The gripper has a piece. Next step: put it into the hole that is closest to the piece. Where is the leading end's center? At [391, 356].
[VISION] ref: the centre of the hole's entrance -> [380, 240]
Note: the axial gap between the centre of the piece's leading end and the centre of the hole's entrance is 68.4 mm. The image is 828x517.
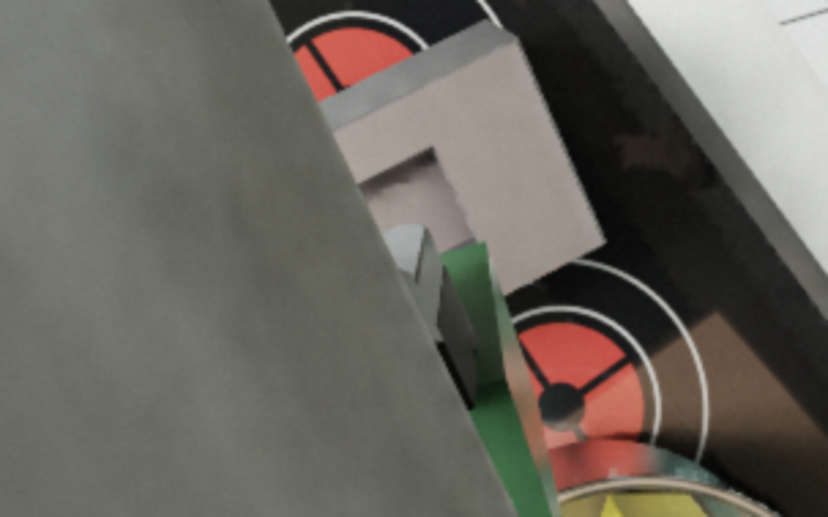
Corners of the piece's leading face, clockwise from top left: [244, 312], [485, 240], [537, 399], [303, 464]
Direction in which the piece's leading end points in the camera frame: [0.03, -0.19, 0.98]
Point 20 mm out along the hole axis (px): [394, 278]
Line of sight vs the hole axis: 24°
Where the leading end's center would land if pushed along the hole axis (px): [344, 198]
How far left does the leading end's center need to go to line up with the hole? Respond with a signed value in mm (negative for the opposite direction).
-5
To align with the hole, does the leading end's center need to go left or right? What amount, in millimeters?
Right, 5 mm
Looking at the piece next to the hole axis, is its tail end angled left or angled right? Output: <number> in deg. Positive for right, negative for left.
-11
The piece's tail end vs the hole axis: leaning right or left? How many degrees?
Left, 11°
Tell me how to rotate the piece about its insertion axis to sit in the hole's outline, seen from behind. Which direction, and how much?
Counterclockwise, 7 degrees
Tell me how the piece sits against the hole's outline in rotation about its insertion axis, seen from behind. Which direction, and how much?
Clockwise, 7 degrees
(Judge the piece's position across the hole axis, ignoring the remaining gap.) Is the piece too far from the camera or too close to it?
Too close to the camera, by 13 mm.
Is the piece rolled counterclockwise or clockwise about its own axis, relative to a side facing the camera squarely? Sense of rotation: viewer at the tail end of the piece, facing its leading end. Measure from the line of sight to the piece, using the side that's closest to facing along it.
Counterclockwise
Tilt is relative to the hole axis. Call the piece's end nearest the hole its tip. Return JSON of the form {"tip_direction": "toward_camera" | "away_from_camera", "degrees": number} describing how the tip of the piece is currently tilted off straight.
{"tip_direction": "away_from_camera", "degrees": 5}
